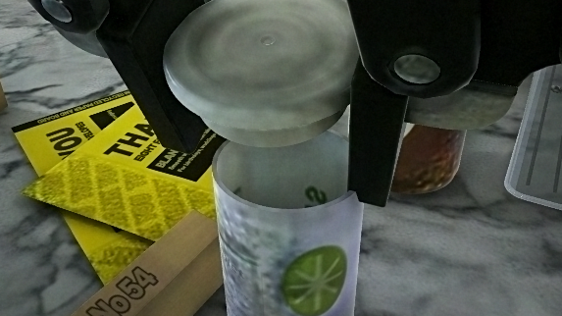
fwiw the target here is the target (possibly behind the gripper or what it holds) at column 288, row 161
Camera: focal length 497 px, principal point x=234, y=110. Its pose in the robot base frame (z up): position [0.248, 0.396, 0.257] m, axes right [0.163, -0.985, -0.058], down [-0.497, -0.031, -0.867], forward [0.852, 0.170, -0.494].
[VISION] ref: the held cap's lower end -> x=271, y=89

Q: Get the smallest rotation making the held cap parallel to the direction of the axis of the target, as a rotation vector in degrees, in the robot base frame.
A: [0, 15, 0]
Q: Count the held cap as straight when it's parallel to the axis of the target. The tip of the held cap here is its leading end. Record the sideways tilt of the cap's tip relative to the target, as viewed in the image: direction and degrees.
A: Right, 2°
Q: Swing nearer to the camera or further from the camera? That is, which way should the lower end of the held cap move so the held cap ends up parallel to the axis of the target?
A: Nearer
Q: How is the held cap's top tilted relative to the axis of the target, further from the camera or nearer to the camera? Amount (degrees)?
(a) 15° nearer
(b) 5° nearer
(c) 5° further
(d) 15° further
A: a
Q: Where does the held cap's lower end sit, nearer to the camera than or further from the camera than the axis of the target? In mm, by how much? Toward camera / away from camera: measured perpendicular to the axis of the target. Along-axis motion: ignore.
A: 0 mm
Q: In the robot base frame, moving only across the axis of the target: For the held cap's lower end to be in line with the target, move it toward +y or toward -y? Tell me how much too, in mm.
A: -y, 3 mm
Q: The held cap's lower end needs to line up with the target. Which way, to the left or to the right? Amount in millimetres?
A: Right, 3 mm
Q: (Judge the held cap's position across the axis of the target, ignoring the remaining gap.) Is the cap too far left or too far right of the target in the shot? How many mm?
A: Left, 3 mm
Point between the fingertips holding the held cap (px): x=283, y=137
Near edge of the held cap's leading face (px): x=271, y=147
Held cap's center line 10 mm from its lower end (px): x=268, y=44
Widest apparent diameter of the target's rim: 145 px
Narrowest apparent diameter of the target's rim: 84 px
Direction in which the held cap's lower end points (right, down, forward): [0.10, 0.71, 0.69]
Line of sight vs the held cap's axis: 48°
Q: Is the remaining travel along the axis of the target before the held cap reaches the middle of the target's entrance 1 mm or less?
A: No
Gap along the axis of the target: 16 mm
